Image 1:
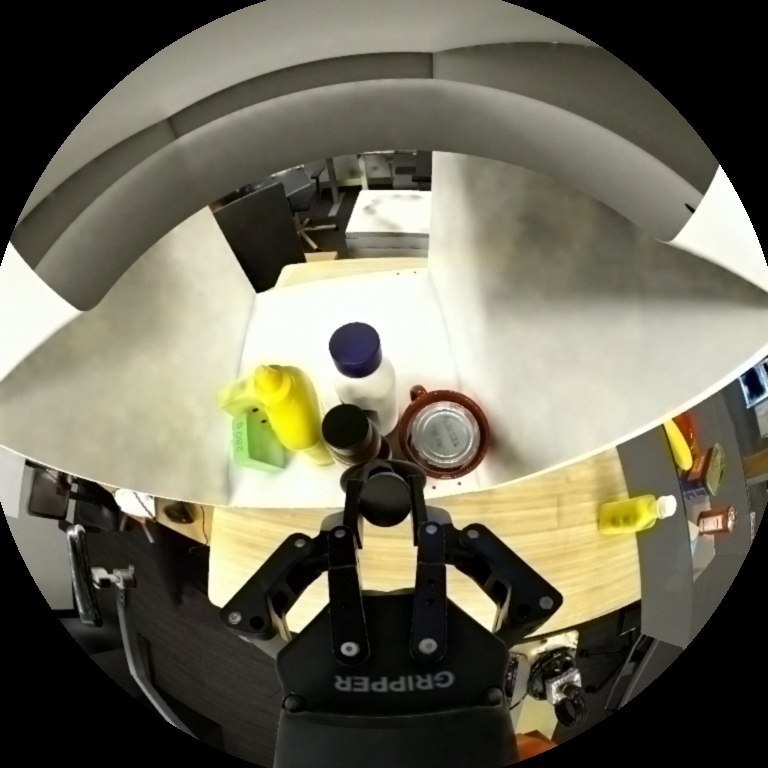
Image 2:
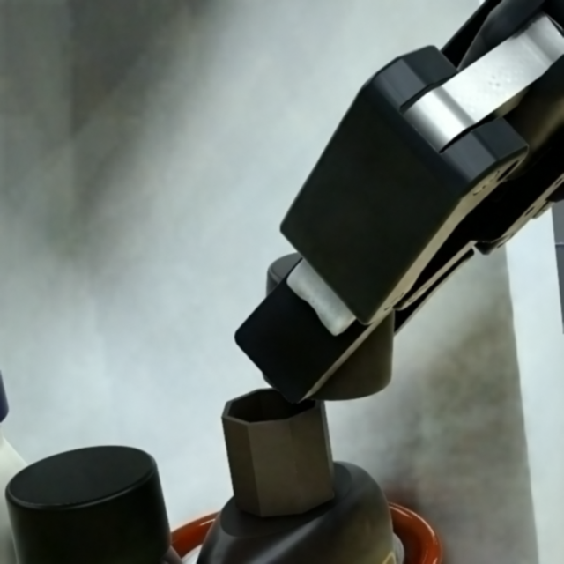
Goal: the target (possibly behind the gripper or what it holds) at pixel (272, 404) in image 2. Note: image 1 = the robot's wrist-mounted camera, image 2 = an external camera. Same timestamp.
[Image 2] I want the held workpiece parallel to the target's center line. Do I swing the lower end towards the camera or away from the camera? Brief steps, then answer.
Lower end at x=326, y=375
10 mm back along its center line: x=327, y=335
If it were straight, that would be at x=320, y=335
The difference has a component of 0.8 px towards the camera
At about 1.36 px/mm, that's 0.8 / 1.36 = 0.6 mm
Its upper end leans asin(0.6 / 10) = 3° that way, so its lower end points away from the camera
=> Towards

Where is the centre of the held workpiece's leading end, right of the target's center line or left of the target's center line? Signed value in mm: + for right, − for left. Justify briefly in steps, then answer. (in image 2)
Lower end at x=326, y=375, target at x=272, y=404
Gap along the axis ≈ 6.4 mm
Pushed straight on, it lands at x=330, y=401
Its miss has a component of 57.6 px right
Scale that way ≈ 4.26 px/mm
Offset = 57.6 / 4.26 = 13.5 mm
=> 13.5

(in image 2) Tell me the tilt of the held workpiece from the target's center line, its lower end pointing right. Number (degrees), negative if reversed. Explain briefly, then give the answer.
Lower end at x=326, y=375
10 mm back along its center line: x=327, y=335
If it were straight, that would be at x=320, y=335
The difference has a component of 6.9 px right
At about 4.33 px/mm, that's 6.9 / 4.33 = 1.6 mm
Its upper end leans asin(1.6 / 10) = 9° that way, so its lower end points left
=> -9

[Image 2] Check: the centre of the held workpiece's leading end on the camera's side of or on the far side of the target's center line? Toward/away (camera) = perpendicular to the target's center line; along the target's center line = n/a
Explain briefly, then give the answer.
Lower end at x=326, y=375, target at x=272, y=404
Gap along the axis ≈ 6.4 mm
Pushed straight on, it lands at x=330, y=401
Its miss has a component of 5.8 px towards the camera
Scale that way ≈ 1.48 px/mm
Offset = 5.8 / 1.48 = 3.9 mm
=> Camera's side
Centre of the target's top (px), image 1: x=378, y=476
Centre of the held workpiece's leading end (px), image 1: x=385, y=495
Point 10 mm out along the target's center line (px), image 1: x=377, y=474
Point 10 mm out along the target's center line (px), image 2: x=266, y=364
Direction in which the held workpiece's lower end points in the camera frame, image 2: [-0.02, 0.94, 0.33]
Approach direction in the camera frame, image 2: [0.14, 0.95, 0.28]
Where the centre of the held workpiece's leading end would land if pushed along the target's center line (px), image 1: x=386, y=495

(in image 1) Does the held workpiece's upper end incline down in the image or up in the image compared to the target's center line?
Down

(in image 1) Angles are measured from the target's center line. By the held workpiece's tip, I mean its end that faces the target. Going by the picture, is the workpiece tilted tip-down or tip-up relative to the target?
tip-up

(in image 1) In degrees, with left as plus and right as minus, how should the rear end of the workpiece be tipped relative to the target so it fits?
+3°

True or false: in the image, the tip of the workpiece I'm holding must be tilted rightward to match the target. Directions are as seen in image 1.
True
